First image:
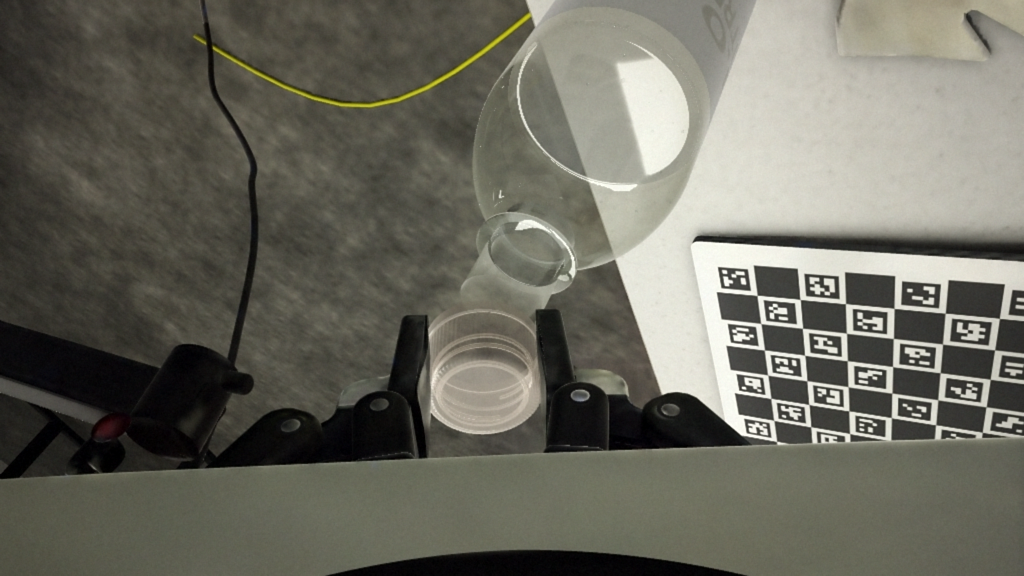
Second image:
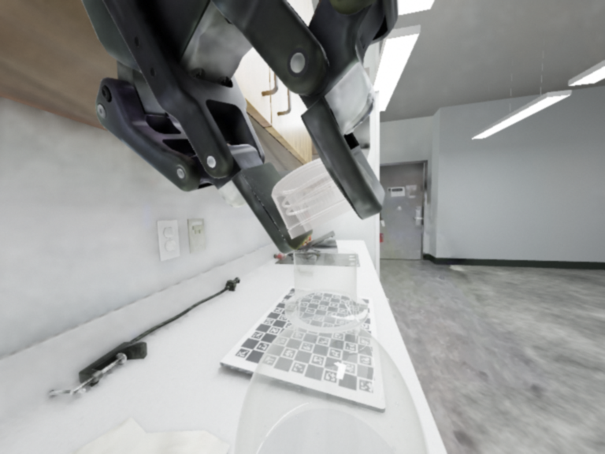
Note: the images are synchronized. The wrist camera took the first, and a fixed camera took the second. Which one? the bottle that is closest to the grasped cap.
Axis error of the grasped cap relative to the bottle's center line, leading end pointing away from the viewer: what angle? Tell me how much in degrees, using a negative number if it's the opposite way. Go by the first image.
17

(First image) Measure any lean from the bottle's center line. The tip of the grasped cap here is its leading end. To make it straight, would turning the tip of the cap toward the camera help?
Yes

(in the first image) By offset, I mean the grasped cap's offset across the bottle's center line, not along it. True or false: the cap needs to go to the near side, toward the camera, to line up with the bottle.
True

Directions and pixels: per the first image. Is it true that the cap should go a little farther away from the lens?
No

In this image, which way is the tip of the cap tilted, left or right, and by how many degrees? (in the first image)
Left, 19 degrees

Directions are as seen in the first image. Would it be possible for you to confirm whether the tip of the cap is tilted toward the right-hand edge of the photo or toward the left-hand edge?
It is tilted toward the left-hand edge.
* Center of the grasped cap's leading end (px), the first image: (482, 344)
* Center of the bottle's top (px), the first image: (523, 260)
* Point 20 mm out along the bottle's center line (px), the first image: (497, 309)
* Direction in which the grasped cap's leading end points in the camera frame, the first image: [-0.04, -0.63, 0.77]
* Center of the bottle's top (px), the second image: (325, 301)
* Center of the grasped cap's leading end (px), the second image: (327, 221)
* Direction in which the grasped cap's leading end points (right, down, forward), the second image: [0.44, 0.90, -0.03]
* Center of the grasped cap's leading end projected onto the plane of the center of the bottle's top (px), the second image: (329, 297)
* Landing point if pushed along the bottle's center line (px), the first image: (523, 267)
